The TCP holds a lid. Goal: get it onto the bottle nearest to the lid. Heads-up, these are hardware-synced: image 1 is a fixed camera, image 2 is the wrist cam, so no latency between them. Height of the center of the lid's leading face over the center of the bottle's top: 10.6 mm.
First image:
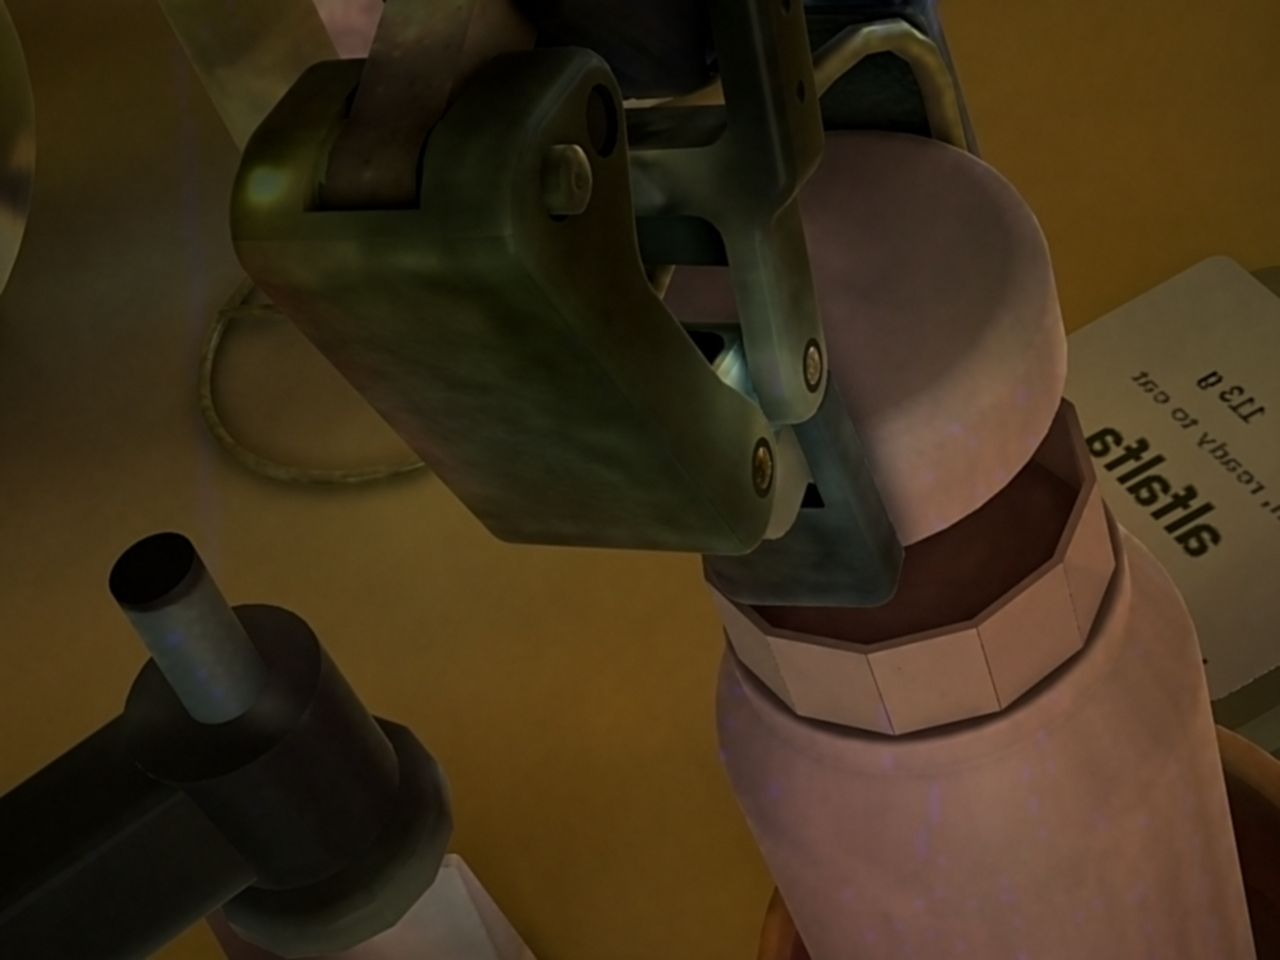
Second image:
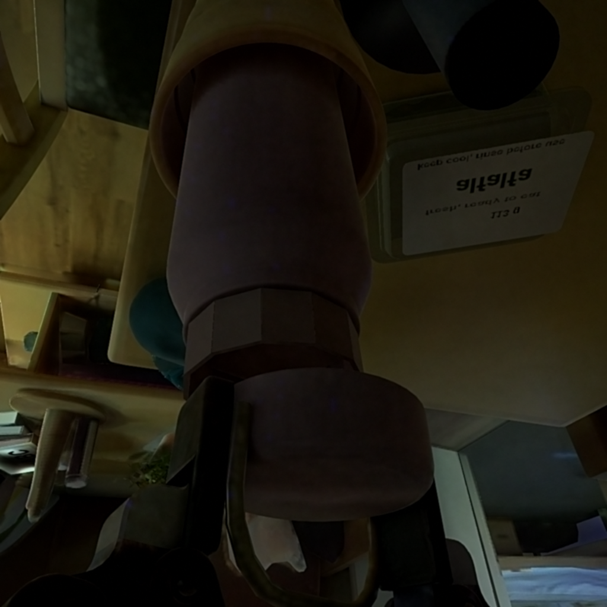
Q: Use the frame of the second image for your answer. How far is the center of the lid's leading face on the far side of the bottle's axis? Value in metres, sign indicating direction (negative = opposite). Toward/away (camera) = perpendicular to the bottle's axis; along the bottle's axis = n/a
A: -0.0005
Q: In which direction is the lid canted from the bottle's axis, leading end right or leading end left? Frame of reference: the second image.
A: Right
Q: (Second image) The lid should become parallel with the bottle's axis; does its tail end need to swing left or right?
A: Right
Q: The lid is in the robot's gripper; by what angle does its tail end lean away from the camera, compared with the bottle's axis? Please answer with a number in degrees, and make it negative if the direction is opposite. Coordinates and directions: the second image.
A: 0
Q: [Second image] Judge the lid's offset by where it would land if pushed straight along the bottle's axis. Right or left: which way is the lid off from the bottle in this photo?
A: It's off to the right.
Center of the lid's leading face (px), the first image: (838, 382)
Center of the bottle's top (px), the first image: (889, 491)
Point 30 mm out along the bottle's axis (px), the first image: (837, 327)
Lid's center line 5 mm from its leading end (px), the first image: (830, 357)
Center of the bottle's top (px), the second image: (273, 390)
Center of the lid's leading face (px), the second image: (316, 421)
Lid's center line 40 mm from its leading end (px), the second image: (317, 586)
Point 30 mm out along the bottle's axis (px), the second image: (276, 496)
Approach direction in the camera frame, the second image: [-0.06, -0.79, 0.62]
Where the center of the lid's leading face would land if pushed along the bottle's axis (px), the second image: (313, 387)
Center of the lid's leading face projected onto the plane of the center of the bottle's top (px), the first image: (856, 437)
